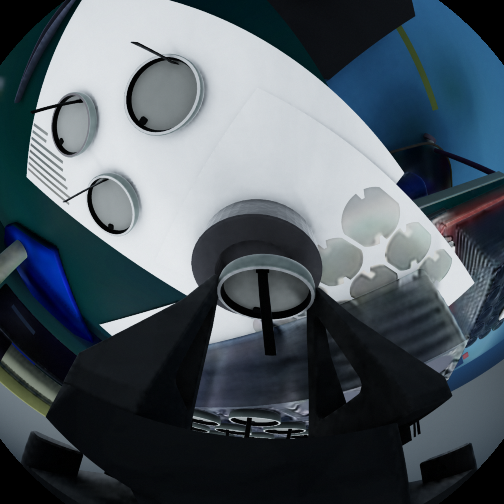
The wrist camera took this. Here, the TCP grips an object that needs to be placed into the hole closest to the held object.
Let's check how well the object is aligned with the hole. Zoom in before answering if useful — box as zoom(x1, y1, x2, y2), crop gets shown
zoom(180, 140, 410, 370)
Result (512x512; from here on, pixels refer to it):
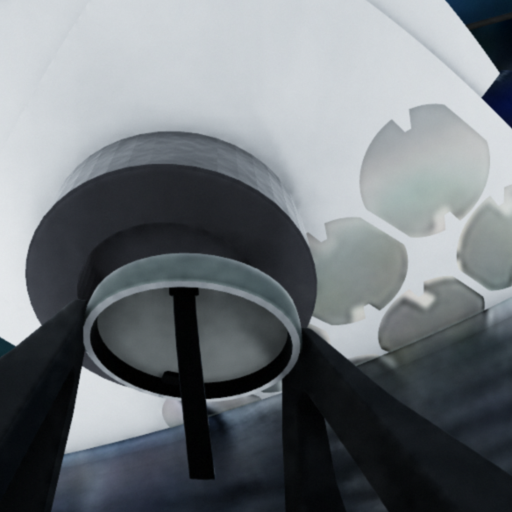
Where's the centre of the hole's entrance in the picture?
[168, 302]
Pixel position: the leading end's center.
[193, 319]
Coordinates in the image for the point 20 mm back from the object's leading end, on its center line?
[186, 397]
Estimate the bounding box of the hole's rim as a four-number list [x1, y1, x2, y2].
[77, 222, 260, 365]
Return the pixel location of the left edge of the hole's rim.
[77, 293]
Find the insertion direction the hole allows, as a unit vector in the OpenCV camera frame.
[0.09, -0.56, 0.83]
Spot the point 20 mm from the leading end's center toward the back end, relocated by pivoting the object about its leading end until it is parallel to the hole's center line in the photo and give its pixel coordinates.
[188, 387]
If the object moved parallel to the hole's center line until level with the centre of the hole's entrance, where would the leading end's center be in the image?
[195, 273]
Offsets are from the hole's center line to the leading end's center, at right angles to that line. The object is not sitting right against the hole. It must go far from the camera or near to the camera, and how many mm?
Far from the camera, by 10.5 mm.
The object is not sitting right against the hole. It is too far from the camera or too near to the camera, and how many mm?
Too near to the camera, by 10.5 mm.
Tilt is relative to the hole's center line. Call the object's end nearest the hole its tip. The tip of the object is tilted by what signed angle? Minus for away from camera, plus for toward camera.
+11°
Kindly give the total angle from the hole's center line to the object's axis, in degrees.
11
